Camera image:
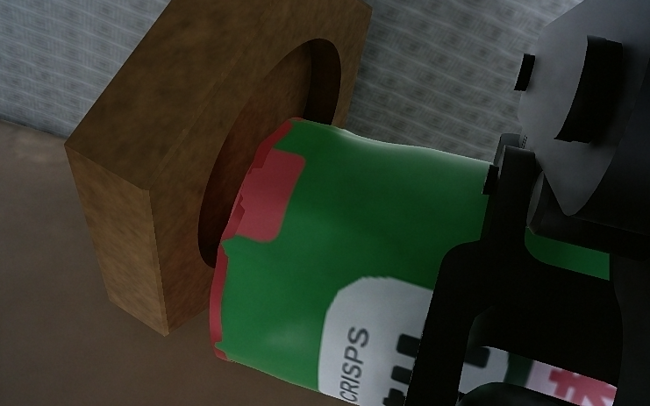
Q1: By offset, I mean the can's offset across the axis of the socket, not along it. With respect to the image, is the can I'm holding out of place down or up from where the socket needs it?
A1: down
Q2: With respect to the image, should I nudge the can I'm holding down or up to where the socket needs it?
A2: up
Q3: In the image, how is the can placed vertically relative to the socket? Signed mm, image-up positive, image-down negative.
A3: -20.1 mm
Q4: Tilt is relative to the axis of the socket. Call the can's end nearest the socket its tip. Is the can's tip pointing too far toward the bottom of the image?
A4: Yes
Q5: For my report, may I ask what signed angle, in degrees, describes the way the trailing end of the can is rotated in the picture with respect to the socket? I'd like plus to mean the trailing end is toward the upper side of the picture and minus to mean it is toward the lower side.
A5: +13°
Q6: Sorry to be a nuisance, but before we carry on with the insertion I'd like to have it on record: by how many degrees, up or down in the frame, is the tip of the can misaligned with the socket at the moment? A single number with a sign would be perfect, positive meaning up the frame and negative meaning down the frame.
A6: -13°
